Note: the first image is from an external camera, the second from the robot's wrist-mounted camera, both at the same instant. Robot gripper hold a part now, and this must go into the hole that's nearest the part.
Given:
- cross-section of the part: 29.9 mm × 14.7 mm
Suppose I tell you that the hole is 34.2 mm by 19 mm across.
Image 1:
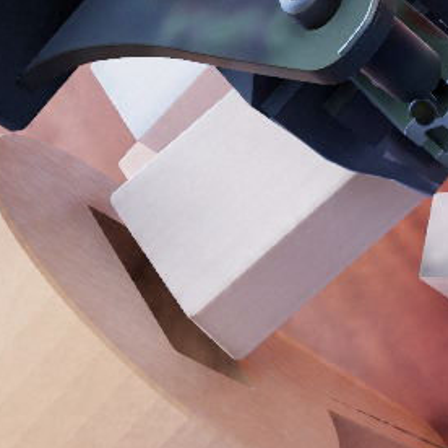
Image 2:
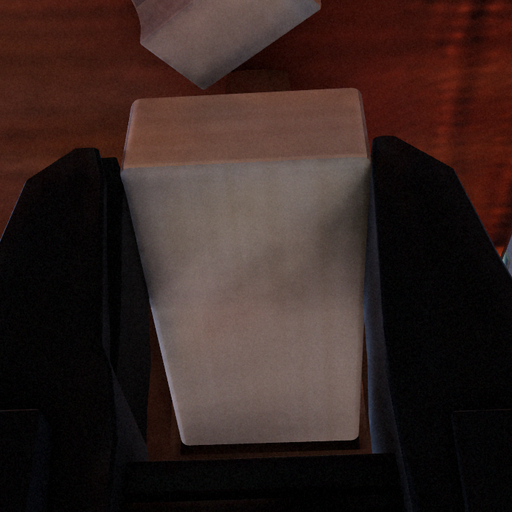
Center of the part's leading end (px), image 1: (170, 278)
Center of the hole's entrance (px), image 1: (168, 294)
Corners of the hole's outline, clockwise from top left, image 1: (85, 203), (163, 247), (257, 391), (174, 350)
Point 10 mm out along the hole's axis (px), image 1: (213, 246)
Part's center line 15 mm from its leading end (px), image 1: (246, 212)
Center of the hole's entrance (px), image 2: (267, 400)
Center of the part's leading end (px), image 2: (269, 407)
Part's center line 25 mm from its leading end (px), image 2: (261, 315)
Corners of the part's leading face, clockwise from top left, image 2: (186, 376), (352, 370), (359, 441), (181, 447)
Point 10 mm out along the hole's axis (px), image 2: (266, 376)
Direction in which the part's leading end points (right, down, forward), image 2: [0.06, 0.70, 0.71]
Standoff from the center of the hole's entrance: 2.4 mm
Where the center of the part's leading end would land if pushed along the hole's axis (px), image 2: (269, 413)
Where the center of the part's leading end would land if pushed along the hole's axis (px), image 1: (159, 290)
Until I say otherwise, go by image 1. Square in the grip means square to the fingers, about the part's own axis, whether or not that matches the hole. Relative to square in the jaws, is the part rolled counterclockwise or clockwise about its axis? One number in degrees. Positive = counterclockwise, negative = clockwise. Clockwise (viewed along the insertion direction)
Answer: 0
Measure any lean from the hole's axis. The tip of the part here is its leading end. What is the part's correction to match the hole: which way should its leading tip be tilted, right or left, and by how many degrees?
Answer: Right, 6 degrees
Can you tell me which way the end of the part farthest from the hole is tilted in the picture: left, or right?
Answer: Right
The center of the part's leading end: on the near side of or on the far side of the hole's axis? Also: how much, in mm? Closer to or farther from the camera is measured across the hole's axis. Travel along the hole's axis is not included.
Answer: 1.9 mm to the near side
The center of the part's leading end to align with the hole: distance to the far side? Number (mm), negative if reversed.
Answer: 1.9
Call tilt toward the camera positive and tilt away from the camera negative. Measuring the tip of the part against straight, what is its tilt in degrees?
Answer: +9°
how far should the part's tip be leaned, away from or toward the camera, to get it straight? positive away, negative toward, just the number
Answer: +9°
